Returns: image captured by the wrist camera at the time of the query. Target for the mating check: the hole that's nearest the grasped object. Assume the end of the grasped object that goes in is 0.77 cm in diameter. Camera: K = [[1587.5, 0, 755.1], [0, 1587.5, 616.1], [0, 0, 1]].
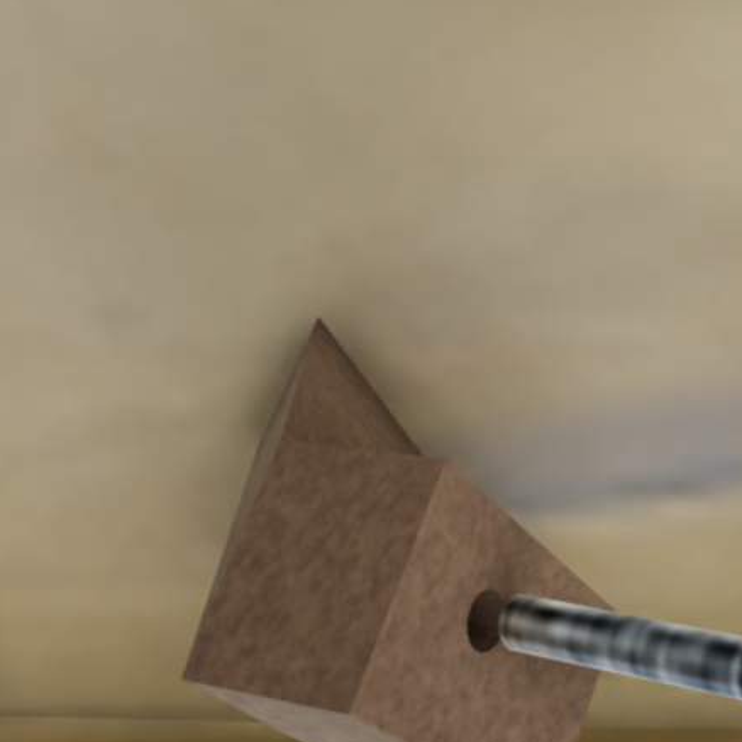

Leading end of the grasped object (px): (512, 621)
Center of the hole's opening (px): (486, 620)
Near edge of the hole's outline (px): (467, 617)
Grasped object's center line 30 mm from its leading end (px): (696, 658)
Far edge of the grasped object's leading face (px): (529, 624)
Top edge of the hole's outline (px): (492, 588)
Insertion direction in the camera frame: [-0.89, -0.14, 0.43]
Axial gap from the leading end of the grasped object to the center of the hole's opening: 3.1 mm
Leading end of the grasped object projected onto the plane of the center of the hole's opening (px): (493, 617)
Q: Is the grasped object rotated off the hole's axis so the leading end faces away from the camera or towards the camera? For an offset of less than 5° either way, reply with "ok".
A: ok
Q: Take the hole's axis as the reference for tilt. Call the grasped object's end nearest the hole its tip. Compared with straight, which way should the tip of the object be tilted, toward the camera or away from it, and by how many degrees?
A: Toward the camera, 3.9°
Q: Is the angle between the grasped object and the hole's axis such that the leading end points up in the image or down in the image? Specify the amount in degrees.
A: Up, 1.5°
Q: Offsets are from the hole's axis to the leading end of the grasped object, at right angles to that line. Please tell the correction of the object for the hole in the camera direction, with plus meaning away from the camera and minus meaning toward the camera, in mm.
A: -1.5 mm
